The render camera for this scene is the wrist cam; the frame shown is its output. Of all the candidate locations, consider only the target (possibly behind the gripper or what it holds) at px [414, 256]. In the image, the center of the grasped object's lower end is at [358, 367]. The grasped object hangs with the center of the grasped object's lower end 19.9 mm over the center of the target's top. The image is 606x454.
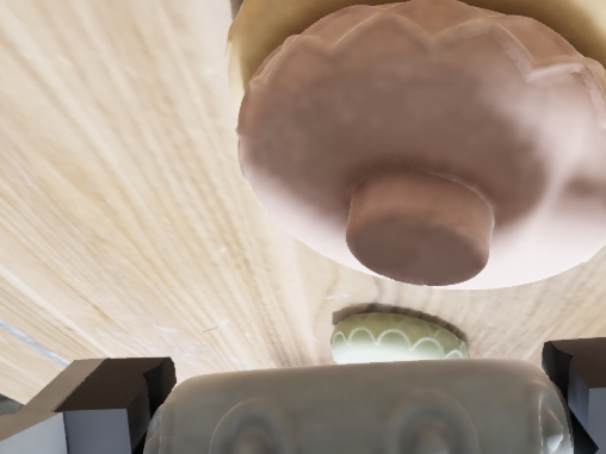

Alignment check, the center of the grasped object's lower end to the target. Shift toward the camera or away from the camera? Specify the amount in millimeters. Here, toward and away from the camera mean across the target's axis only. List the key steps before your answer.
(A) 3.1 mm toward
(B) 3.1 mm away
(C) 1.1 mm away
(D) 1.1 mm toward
Leading end at [358, 367], target at [414, 256]
Gap along the axis ≈ 19.9 mm
Pushed straight on, it lands at [380, 258]
Its miss has a component of 8.1 px away from the camera
Scale that way ≈ 2.59 px/mm
Offset = 8.1 / 2.59 = 3.1 mm
So: A

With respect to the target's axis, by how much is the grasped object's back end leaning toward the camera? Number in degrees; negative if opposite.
-15

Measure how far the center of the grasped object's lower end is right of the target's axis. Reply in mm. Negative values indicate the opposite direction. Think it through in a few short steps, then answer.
Leading end at [358, 367], target at [414, 256]
Gap along the axis ≈ 19.9 mm
Pushed straight on, it lands at [380, 258]
Its miss has a component of 32.7 px left
Scale that way ≈ 5.55 px/mm
Offset = 32.7 / 5.55 = 5.9 mm
So: -5.9

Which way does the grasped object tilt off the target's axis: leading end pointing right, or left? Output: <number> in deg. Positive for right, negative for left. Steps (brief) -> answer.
Leading end at [358, 367]
10 mm back along its center line: [361, 437]
If it were straight, that would be at [345, 435]
The difference has a component of 16.2 px right
At about 6.63 px/mm, that's 16.2 / 6.63 = 2.4 mm
Its back end leans asin(2.4 / 10) = 14° that way, so its leading end points left
So: -14
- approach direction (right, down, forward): [0.19, -0.78, 0.60]
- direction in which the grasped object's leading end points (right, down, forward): [-0.05, -0.92, 0.38]
